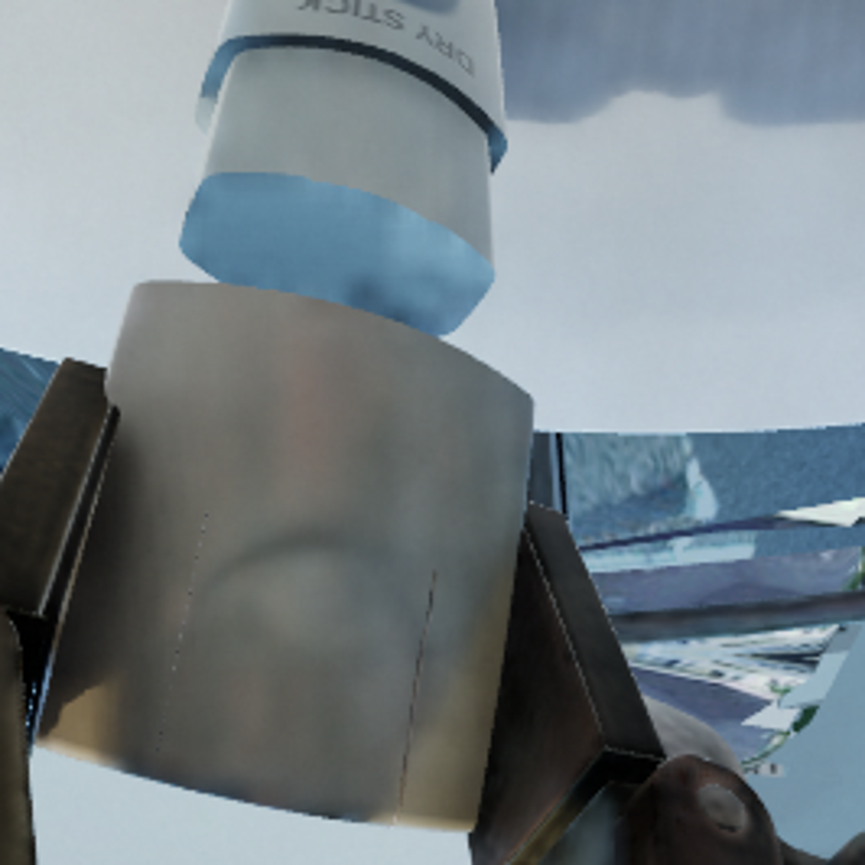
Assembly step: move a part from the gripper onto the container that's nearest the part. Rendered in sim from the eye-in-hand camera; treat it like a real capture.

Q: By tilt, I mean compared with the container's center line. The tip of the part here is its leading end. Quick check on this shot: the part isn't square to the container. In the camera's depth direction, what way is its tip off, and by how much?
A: Toward the camera, 11°

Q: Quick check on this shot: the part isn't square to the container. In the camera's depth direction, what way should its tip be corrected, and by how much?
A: Away from the camera, 11°

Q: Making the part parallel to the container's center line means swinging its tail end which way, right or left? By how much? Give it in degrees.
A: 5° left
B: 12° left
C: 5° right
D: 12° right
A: C

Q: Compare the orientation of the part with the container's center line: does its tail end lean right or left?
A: left

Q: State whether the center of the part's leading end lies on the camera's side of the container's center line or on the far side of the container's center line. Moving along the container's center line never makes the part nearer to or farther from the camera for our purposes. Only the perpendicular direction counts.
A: camera's side

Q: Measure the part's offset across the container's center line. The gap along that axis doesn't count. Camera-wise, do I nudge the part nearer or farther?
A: farther
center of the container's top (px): x=336, y=261
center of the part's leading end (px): x=325, y=369
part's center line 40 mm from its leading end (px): x=249, y=743
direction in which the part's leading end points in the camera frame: [0.18, -0.93, 0.32]
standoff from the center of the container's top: 0.0209 m
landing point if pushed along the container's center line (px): x=340, y=234
